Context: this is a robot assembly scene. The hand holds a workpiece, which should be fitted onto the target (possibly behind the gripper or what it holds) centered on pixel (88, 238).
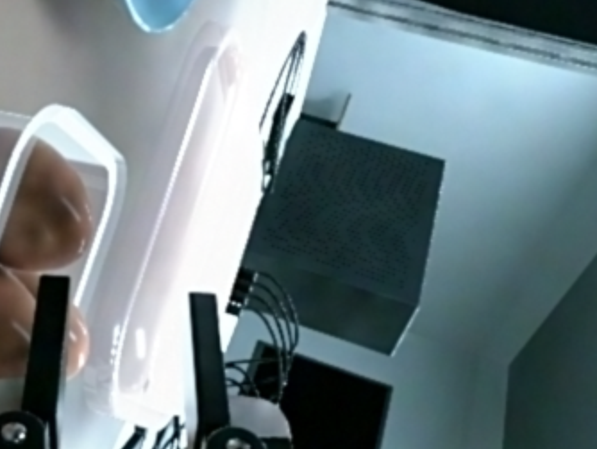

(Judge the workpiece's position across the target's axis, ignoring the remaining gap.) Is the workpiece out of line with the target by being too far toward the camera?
Yes
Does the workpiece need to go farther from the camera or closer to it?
Farther from the camera, by 11.5 mm.
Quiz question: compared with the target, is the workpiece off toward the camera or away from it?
Toward it
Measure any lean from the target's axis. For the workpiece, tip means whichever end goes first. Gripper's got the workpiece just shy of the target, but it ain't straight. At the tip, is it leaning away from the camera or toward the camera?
Away
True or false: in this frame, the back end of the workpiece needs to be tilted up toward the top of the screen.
False
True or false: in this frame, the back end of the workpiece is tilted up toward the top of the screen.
True
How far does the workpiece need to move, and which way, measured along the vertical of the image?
5.6 mm toward the bottom
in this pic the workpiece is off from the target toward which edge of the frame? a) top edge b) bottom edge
a
